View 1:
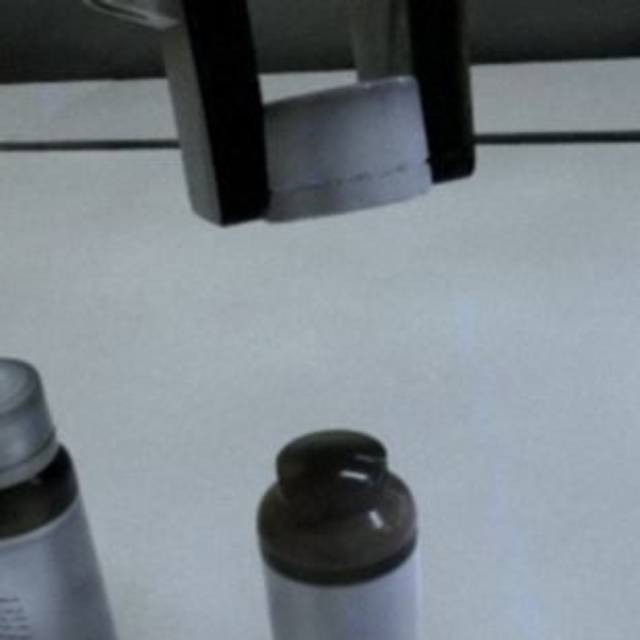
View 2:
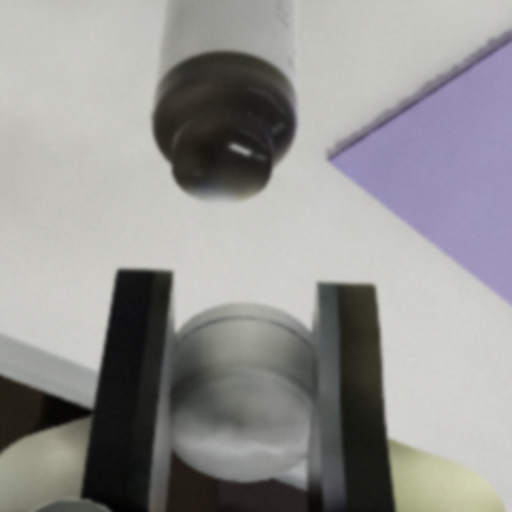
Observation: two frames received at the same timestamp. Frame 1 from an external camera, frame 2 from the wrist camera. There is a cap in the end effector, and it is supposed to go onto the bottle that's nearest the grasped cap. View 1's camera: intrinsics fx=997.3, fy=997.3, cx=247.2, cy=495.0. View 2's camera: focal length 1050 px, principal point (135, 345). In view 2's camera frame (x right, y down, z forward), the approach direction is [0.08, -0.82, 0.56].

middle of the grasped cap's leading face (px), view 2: (244, 361)
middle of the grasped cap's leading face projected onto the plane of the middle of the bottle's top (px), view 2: (250, 172)
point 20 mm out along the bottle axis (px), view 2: (216, 268)
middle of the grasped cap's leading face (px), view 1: (346, 207)
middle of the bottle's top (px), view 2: (221, 170)
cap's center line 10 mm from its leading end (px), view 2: (242, 410)
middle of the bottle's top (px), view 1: (330, 458)
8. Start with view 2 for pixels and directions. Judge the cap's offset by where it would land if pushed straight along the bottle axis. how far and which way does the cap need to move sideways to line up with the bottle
5 mm left
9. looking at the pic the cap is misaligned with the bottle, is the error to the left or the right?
to the right
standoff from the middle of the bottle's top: 36 mm
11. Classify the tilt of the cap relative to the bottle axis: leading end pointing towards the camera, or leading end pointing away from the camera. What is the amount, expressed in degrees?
16° away
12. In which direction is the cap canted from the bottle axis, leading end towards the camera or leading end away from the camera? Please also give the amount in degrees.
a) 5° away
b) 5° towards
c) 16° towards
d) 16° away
d
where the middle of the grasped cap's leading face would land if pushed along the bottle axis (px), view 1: (361, 452)
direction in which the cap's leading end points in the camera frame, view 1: [0.18, 0.93, 0.32]
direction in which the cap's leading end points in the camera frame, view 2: [0.11, -0.64, 0.76]
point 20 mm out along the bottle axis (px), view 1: (320, 331)
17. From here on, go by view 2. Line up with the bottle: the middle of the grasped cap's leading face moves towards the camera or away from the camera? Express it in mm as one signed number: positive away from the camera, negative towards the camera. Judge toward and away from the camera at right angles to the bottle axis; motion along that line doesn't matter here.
0
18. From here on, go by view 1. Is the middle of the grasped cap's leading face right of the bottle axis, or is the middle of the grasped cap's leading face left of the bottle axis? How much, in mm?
5 mm right
